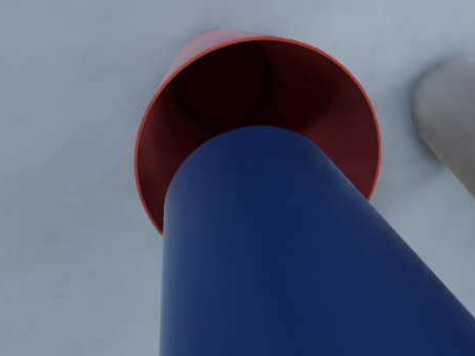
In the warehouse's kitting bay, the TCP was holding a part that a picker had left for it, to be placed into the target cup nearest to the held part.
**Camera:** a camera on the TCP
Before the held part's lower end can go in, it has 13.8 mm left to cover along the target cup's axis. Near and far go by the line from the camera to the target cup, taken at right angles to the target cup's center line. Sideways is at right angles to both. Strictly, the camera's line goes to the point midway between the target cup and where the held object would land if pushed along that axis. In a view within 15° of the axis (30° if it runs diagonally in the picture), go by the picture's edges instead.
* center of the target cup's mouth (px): [262, 160]
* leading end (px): [251, 200]
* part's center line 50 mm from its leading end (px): [287, 295]
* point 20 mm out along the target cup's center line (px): [271, 179]
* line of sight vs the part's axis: 35°
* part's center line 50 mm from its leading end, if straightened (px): [276, 267]
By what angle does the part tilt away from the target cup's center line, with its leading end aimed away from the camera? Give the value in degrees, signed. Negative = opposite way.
-11
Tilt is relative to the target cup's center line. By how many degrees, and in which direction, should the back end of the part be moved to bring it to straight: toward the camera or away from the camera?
11°, toward the camera
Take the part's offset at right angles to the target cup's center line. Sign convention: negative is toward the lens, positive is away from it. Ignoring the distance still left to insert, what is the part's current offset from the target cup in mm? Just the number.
6.9
